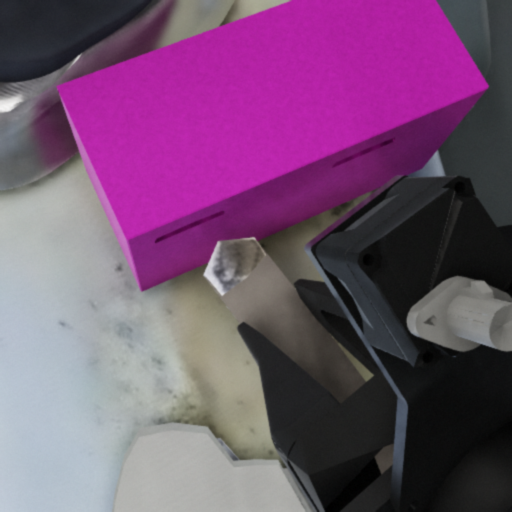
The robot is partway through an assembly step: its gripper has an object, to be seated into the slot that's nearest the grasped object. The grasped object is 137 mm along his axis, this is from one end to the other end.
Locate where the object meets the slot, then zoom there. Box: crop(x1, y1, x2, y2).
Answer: crop(90, 130, 400, 440)
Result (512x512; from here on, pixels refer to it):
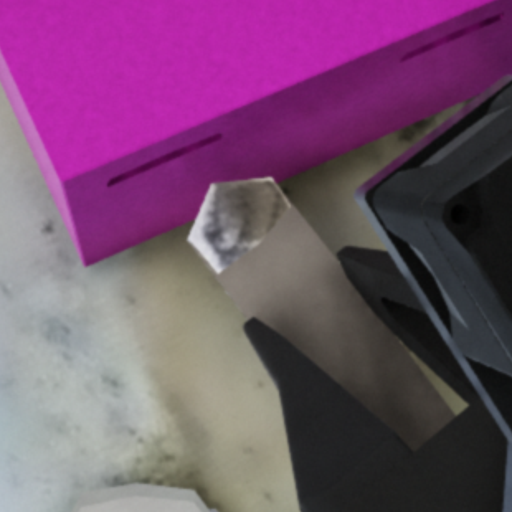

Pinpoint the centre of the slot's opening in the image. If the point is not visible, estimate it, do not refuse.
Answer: (165, 158)

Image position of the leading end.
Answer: (210, 184)

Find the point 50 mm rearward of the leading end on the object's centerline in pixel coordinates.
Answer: (344, 357)

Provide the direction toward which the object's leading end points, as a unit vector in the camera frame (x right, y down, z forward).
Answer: [-0.61, -0.79, 0.03]

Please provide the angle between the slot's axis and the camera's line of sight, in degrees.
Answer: 73 degrees

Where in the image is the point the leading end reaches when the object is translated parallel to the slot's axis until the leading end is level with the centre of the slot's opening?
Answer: (200, 162)

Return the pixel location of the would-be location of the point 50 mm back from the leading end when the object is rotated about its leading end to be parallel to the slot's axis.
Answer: (307, 381)

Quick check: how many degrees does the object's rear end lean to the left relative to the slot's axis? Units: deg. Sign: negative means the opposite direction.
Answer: -12

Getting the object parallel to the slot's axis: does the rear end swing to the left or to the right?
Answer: left

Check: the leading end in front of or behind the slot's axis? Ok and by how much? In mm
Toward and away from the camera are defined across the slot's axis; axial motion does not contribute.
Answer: behind, 14.7 mm

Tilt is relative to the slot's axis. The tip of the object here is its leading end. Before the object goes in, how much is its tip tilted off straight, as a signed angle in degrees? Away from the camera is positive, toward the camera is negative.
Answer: -10°

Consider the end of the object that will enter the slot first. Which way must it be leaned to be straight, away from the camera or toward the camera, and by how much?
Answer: Away from the camera, 10°
